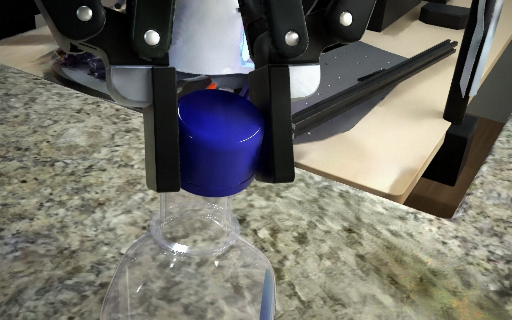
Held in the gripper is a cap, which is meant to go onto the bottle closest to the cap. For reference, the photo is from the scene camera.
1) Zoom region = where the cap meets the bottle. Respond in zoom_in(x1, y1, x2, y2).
zoom_in(110, 50, 290, 230)
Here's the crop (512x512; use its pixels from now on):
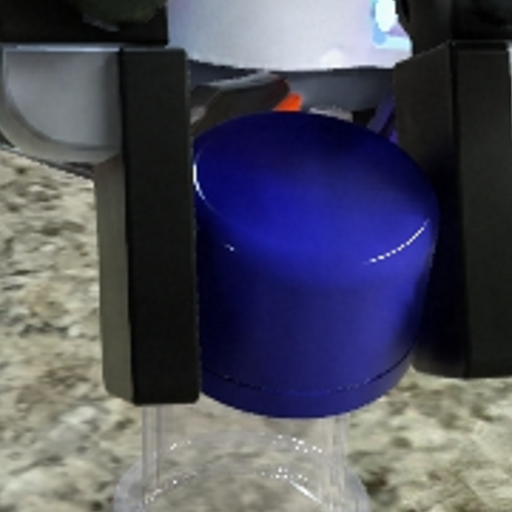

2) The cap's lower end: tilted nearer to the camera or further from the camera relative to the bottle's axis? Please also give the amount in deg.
12 degrees further

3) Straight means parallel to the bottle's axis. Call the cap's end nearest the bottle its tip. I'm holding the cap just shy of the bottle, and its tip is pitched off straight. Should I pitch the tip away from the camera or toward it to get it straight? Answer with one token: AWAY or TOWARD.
TOWARD

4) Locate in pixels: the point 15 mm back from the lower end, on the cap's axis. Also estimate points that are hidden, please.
(299, 228)

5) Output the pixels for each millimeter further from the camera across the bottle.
4.3

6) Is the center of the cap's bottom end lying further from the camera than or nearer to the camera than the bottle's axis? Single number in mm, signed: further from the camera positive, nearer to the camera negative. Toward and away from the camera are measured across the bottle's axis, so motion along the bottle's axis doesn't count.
-2.1

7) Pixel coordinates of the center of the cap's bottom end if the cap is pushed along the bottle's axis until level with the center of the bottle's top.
(281, 371)

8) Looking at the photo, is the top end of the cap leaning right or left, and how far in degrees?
Right, 4°

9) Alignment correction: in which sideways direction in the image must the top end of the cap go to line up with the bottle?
Left

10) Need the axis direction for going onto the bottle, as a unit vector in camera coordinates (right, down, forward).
[-0.09, 0.87, 0.49]

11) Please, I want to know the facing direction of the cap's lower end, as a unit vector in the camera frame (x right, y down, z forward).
[-0.16, 0.75, 0.64]

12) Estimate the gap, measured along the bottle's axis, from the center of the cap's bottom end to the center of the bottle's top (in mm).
6.1

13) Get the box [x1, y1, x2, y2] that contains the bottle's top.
[143, 310, 353, 417]

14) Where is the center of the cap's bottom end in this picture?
(284, 327)

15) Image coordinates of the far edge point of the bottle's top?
(251, 309)

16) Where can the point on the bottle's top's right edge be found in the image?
(353, 366)

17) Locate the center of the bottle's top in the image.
(248, 361)
